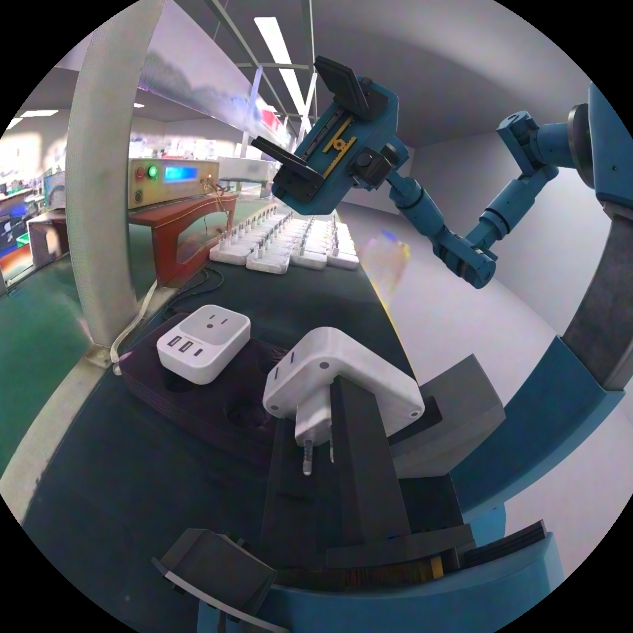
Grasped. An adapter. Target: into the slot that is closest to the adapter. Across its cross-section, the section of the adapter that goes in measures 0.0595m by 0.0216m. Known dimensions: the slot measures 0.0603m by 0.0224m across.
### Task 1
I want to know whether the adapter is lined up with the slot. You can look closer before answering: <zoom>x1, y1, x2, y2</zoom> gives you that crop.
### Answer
<zoom>240, 270, 500, 530</zoom>
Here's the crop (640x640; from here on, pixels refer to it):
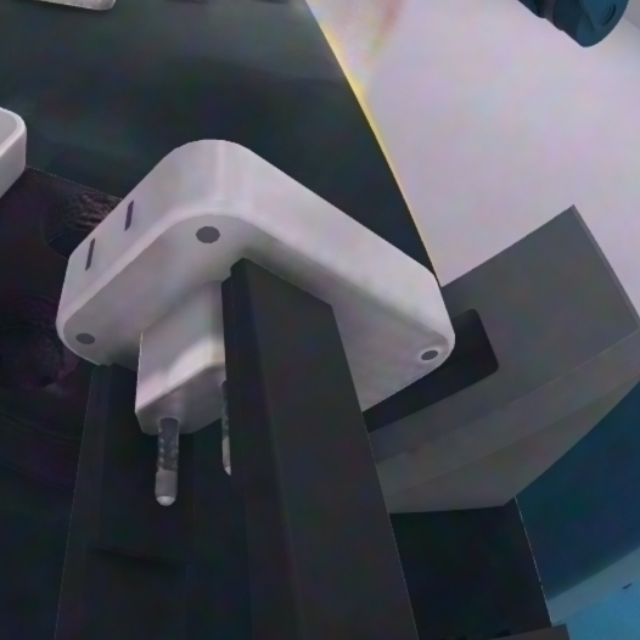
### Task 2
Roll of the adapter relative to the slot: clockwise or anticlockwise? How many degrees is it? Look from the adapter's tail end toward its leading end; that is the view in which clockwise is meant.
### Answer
0°
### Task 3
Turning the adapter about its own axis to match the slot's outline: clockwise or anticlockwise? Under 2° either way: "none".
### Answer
none
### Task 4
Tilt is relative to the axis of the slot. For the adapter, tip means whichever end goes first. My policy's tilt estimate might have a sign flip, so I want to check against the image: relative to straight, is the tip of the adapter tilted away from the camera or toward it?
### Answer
The tip is tilted toward the camera.
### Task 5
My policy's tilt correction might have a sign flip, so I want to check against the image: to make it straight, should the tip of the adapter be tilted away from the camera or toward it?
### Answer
The tip should be tilted away from the camera.
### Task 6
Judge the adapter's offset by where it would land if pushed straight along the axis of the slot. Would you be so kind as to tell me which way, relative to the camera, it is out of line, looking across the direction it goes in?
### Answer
Toward the camera
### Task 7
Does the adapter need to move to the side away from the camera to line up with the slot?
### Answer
Yes
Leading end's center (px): (376,370)
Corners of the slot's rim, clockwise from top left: (306,390), (474,304), (500,369), (317,453)
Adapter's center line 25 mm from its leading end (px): (314,341)
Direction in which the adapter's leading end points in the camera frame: [0.79, 0.52, 0.33]
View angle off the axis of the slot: 31°
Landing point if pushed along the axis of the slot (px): (401,385)
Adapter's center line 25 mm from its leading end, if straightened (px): (329,342)
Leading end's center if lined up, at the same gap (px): (371,368)
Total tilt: 11°
